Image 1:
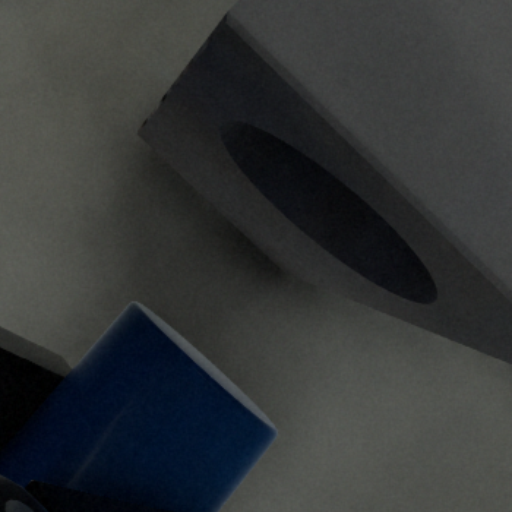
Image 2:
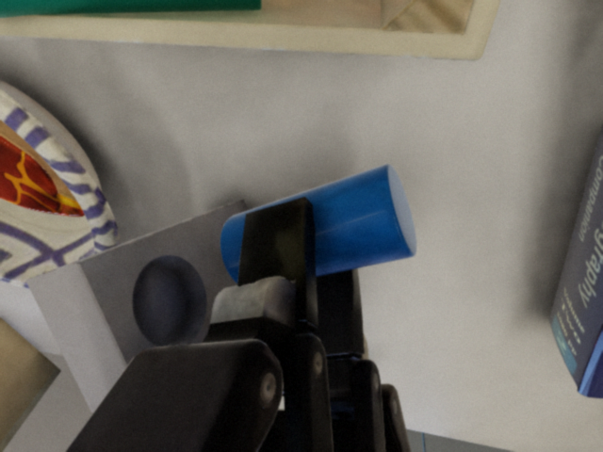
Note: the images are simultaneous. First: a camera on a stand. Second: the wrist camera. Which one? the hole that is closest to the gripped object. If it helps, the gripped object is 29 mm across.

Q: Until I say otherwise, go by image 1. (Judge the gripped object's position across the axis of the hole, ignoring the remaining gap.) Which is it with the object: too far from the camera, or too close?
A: Too far from the camera, 19.2 mm.
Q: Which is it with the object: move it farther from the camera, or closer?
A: Move it closer to the camera, 19.2 mm.
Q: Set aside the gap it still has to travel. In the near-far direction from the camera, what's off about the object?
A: It's too far from the camera.
